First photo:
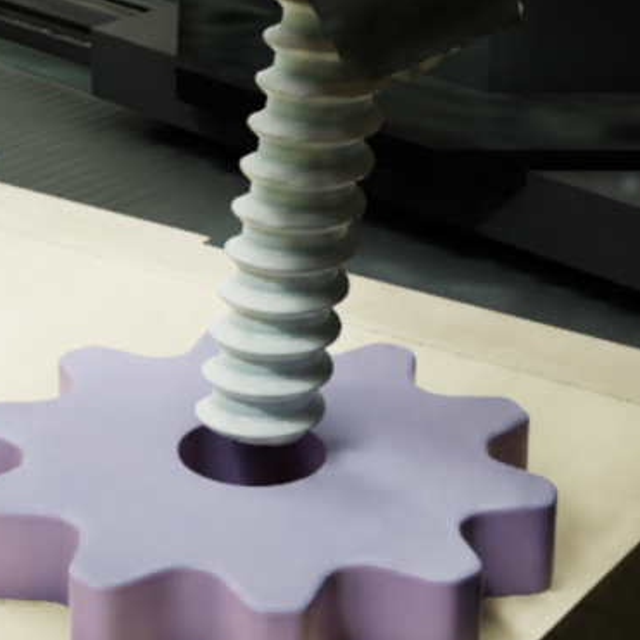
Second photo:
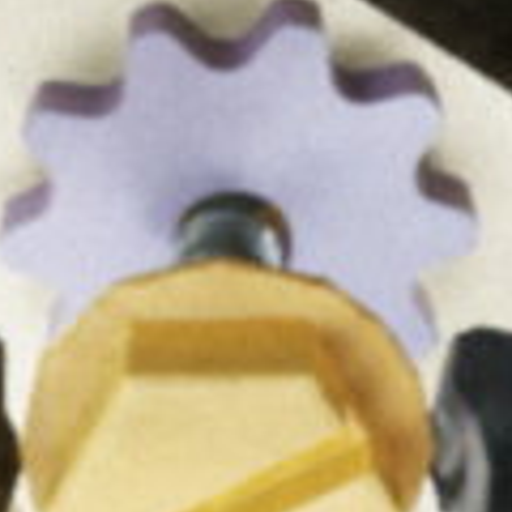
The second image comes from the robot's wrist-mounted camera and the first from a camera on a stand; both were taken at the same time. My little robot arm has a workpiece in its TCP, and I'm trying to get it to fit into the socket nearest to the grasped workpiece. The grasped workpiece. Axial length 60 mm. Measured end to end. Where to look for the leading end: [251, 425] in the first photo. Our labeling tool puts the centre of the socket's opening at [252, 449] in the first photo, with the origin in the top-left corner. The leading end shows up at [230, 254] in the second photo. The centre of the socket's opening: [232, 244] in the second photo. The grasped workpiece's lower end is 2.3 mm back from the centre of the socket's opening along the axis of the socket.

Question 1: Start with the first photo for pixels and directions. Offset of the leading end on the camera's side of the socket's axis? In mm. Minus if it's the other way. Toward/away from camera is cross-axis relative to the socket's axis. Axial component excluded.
-0.3
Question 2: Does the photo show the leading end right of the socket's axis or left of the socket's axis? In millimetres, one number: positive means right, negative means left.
0.0
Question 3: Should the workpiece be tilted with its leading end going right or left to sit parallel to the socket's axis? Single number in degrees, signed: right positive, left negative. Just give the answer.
10
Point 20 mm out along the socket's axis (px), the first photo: [252, 245]
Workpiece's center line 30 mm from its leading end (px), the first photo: [311, 115]
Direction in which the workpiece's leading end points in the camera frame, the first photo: [-0.14, 0.95, 0.28]
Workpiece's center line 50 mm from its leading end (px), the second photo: [226, 466]
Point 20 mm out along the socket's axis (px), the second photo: [234, 341]
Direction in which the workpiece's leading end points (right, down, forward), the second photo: [0.14, -0.37, 0.92]
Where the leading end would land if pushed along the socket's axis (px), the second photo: [229, 244]
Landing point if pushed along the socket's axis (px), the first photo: [251, 448]
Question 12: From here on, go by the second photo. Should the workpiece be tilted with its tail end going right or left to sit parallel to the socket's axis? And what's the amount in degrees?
Right, 1°
